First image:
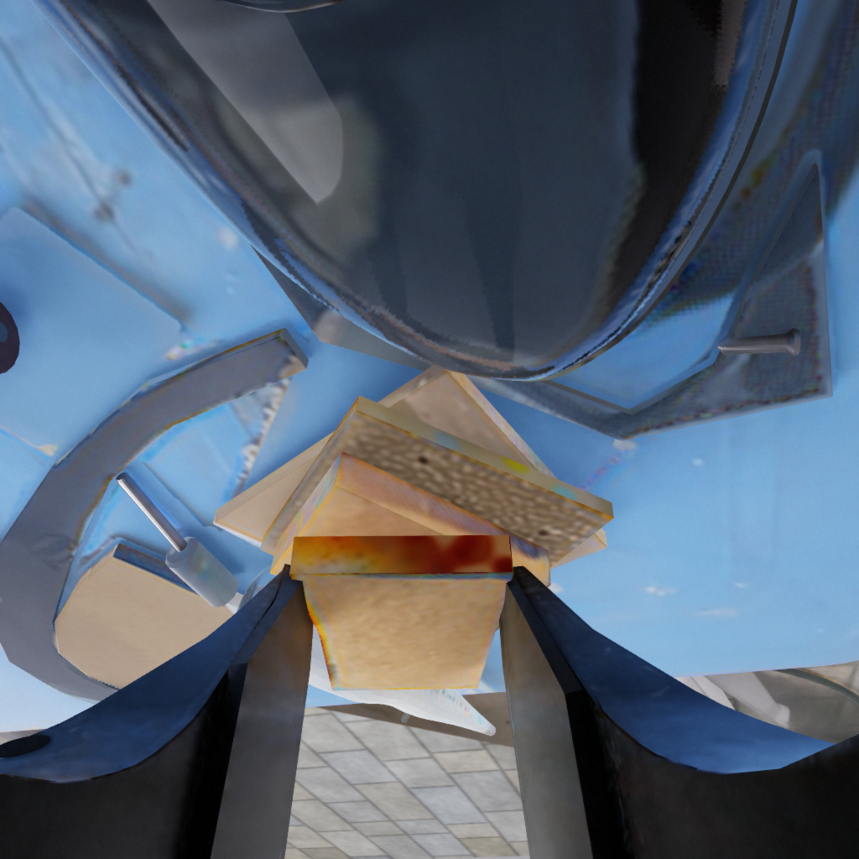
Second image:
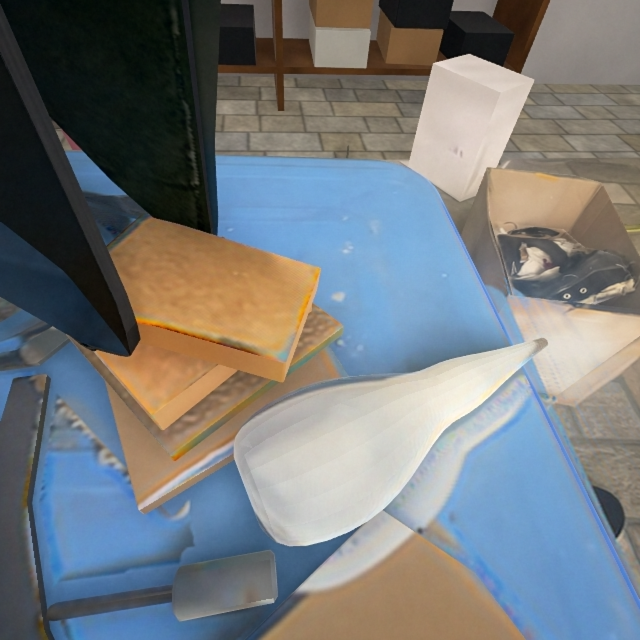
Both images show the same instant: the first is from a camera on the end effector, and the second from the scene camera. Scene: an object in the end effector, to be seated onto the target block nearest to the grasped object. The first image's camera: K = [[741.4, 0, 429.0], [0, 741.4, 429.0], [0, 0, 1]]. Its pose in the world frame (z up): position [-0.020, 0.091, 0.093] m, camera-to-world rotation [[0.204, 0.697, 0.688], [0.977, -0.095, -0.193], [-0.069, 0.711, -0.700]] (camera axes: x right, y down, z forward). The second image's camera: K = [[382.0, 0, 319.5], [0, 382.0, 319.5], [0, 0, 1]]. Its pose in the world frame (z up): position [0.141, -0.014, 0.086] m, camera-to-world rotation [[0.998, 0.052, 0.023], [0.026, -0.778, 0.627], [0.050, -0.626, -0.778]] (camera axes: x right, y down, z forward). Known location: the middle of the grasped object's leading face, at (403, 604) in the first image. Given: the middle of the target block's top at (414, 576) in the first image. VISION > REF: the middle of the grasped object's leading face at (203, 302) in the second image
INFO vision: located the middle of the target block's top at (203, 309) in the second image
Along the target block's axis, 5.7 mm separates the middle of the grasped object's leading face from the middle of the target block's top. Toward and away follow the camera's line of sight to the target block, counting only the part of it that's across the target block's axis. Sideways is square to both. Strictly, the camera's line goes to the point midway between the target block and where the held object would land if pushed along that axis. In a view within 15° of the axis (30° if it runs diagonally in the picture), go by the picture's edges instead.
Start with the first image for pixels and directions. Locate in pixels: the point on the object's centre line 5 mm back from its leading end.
(403, 626)

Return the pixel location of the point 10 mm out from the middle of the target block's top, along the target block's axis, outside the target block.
(410, 618)

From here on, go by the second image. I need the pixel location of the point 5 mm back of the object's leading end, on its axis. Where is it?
(201, 288)

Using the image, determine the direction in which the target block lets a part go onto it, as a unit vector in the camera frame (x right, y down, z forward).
[-0.05, 0.63, 0.78]

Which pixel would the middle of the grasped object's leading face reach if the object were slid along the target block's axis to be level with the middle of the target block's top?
(207, 316)

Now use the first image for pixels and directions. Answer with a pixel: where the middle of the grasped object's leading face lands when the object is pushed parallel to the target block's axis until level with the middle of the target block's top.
(406, 581)

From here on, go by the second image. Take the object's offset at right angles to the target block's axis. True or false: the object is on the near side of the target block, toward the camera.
True

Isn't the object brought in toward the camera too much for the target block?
Yes

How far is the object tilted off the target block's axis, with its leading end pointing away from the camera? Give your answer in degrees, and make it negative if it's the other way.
-2

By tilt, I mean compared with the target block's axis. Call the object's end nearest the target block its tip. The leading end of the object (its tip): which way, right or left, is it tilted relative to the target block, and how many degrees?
Left, 6°

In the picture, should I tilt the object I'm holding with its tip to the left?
No

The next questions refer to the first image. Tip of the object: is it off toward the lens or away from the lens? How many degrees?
Toward the lens, 4°

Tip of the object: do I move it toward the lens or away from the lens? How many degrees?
Away from the lens, 4°

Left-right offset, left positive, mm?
2 mm

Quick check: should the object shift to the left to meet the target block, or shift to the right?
It should shift to the right.

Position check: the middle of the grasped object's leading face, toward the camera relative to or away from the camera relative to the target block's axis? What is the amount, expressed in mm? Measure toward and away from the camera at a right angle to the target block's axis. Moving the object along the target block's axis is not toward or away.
Away, 2 mm

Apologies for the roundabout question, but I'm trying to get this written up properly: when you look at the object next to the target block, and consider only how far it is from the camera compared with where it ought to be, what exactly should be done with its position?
Move it closer to the camera
